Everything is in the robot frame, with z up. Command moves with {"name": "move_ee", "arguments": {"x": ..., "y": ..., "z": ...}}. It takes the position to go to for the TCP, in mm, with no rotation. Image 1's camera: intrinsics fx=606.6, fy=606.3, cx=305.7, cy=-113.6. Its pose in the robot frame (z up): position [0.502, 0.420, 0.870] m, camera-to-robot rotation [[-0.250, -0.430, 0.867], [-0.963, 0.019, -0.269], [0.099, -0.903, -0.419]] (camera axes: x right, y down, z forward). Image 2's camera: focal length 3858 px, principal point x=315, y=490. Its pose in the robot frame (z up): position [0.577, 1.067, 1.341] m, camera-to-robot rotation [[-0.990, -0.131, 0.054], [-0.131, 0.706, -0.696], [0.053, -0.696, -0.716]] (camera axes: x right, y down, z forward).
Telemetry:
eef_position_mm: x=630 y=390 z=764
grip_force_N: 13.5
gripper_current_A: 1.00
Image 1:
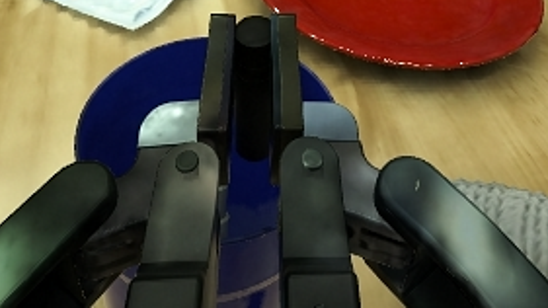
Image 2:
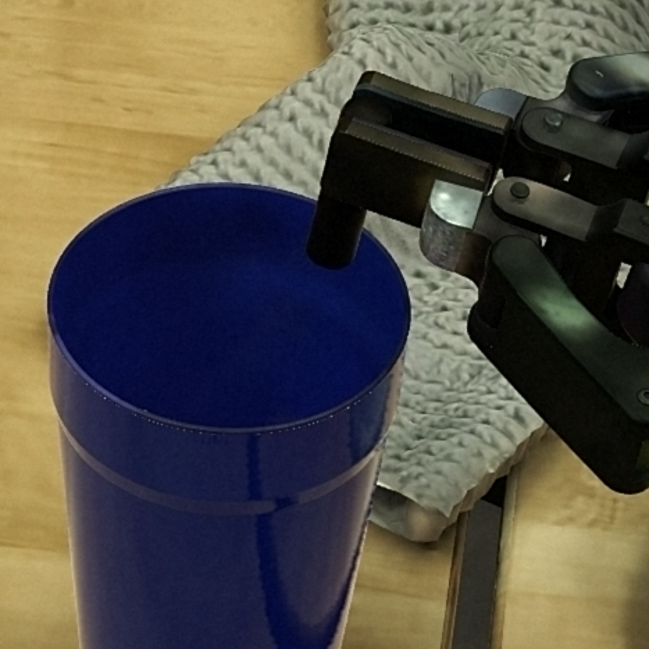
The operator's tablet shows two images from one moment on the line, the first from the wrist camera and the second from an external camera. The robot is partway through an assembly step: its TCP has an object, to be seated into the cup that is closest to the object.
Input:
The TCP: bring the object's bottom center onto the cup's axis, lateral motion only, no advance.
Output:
{"name": "move_ee", "arguments": {"x": 652, "y": 399, "z": 764}}
